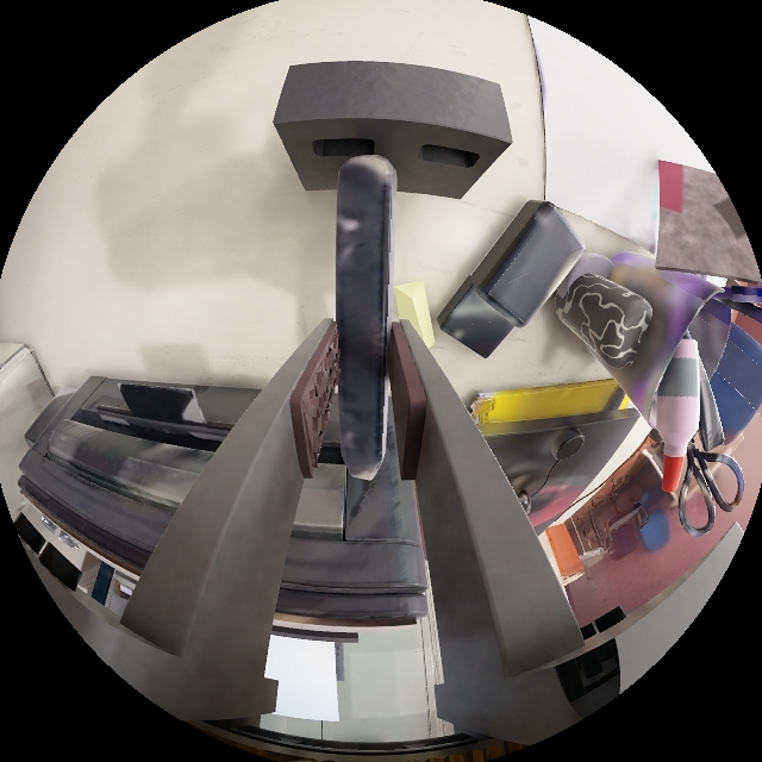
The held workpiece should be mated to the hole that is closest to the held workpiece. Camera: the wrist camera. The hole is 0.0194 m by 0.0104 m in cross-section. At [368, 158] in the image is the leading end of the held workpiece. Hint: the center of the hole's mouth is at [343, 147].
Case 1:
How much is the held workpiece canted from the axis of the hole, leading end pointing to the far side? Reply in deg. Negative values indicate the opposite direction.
-12
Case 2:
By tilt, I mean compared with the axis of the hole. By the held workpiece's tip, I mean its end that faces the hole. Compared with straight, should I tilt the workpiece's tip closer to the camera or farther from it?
Farther from the camera.
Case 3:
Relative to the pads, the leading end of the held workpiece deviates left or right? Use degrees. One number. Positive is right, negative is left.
0
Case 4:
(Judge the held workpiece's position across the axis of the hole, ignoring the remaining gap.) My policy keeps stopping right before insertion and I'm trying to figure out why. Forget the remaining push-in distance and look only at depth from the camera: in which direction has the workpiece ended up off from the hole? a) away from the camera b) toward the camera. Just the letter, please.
a
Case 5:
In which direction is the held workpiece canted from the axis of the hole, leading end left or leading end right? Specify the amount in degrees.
Left, 1°
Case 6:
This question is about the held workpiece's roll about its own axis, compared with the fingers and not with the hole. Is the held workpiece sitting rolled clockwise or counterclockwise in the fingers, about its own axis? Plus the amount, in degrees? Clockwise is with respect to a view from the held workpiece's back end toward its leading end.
Counterclockwise, 15°
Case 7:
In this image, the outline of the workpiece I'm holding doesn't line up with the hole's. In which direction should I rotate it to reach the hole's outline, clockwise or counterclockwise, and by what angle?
Clockwise, 17°.
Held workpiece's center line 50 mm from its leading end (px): [364, 303]
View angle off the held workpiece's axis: 68°
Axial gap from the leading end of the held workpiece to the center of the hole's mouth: 3.0 mm
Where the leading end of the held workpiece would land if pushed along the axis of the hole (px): [368, 151]
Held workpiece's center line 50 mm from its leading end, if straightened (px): [362, 305]
